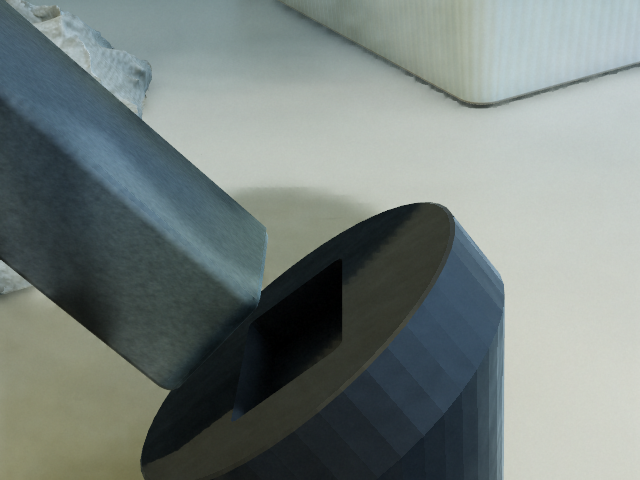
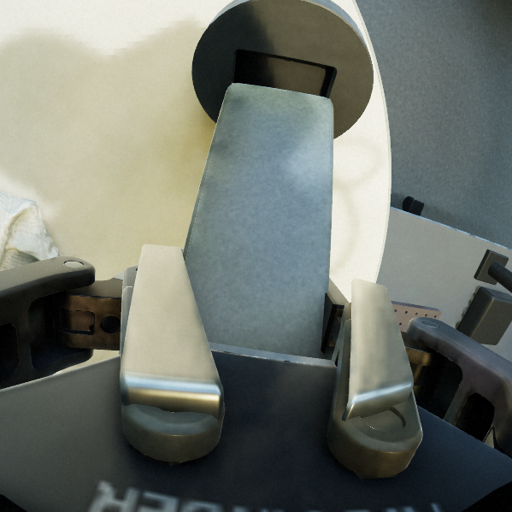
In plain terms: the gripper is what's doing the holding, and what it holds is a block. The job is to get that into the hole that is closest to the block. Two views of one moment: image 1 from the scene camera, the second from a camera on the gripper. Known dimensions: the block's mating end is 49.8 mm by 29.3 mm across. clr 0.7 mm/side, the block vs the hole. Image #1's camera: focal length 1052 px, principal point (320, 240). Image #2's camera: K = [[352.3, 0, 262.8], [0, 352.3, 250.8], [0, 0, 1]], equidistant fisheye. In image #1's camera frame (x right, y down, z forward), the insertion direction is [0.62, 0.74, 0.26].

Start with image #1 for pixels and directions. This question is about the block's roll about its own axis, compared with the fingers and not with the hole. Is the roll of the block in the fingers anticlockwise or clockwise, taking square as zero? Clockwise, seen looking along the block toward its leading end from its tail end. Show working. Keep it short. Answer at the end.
Across its leading end, its midline runs from (187, 351) to (268, 268)
Square in the fingers, that would run from (187, 350) to (268, 270)
So it's rolled about 3° anticlockwise
So: Anticlockwise
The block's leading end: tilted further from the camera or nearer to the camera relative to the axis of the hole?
Nearer
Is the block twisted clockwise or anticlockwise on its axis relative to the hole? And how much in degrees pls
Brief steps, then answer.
Across its leading end, its midline runs from (187, 351) to (268, 268)
Matched to the hole, that would run from (187, 351) to (268, 269)
So it's rolled about 1° anticlockwise
So: Anticlockwise, 1°
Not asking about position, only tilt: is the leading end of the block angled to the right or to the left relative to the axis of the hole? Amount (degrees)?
Right, 8°
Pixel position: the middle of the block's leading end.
(227, 310)
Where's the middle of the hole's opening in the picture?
(290, 333)
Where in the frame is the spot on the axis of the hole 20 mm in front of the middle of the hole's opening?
(235, 271)
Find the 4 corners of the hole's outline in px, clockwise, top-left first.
(249, 323), (342, 255), (342, 345), (230, 424)
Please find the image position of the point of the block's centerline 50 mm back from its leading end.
(57, 169)
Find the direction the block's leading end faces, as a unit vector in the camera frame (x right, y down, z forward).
[0.73, 0.64, 0.22]
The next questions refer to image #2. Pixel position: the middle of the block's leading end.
(278, 109)
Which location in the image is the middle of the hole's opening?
(281, 82)
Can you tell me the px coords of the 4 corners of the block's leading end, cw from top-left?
(233, 80), (330, 96), (317, 136), (231, 122)
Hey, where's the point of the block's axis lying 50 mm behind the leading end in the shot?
(266, 190)
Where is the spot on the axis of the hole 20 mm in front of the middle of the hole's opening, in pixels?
(279, 103)
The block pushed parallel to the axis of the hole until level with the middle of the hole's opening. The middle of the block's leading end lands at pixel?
(280, 95)
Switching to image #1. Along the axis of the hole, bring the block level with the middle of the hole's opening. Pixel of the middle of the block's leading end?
(265, 352)
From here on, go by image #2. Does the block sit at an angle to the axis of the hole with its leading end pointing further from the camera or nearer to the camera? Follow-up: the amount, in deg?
Nearer, 8°
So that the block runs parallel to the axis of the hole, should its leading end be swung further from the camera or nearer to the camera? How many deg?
Further, 8°
